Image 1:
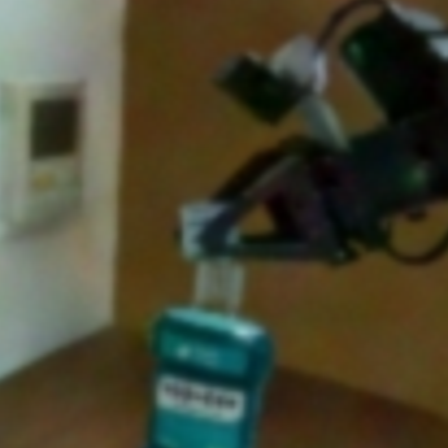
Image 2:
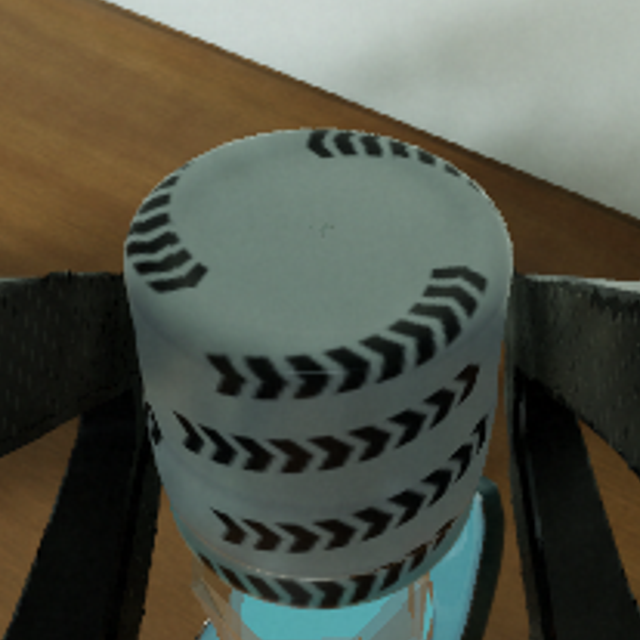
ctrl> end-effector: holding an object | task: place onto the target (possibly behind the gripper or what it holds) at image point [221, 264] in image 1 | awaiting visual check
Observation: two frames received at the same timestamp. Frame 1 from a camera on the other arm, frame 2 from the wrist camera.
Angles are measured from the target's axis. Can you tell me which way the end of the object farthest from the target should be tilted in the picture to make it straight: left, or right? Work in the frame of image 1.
Right
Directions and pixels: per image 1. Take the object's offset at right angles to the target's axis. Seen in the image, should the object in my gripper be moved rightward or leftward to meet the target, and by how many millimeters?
Rightward, 6 mm
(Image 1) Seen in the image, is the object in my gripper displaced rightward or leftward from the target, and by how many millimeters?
Leftward, 6 mm
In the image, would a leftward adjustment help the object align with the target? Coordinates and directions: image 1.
No
